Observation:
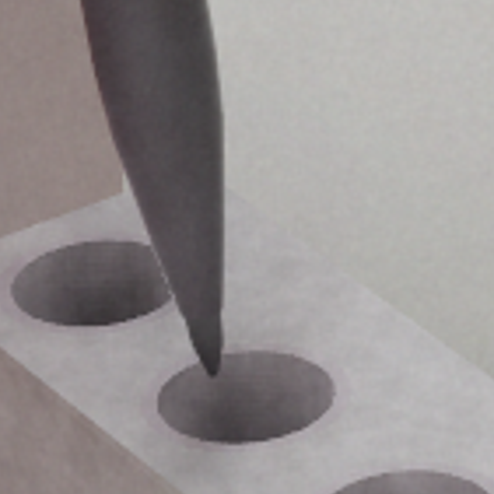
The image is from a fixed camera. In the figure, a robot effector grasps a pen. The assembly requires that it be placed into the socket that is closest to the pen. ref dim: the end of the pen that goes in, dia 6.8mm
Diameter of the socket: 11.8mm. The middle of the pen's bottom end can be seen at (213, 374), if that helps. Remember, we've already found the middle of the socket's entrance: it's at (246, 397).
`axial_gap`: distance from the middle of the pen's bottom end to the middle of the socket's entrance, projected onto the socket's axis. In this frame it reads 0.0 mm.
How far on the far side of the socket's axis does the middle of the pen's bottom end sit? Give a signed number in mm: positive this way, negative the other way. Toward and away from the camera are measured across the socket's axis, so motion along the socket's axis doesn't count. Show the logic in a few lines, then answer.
Lower end at (213, 374), socket at (246, 397)
Gap along the axis ≈ 0.0 mm
Pushed straight in, it lands at (213, 374)
Its miss has a component of 25.1 px further from the camera
Scale that way ≈ 7.67 px/mm
Offset = 25.1 / 7.67 = 3.3 mm
=> 3.3

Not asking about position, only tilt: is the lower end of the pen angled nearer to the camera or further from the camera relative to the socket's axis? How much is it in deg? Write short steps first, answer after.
If it were straight, the pen would be seen about 59° from end-on
It's seen about 62° from end-on
Its rear end leans 62 - 59 = 3° further from the camera, so its lower end points nearer to the camera
=> 3° nearer

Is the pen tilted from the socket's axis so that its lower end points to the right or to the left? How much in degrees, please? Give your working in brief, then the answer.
Lower end at (213, 374)
20 mm back along its center line: (165, 108)
If it were straight, that would be at (187, 111)
The difference has a component of 21.8 px to the left
At about 15.34 px/mm, that's 21.8 / 15.34 = 1.4 mm
Its rear end leans asin(1.4 / 20) = 4° that way, so its lower end points to the right
=> 4° right
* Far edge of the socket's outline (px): (241, 351)
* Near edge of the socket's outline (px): (250, 443)
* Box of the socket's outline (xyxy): [157, 351, 335, 444]
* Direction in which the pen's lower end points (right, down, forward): [0.15, 0.87, 0.47]
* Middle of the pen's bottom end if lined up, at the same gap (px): (245, 396)
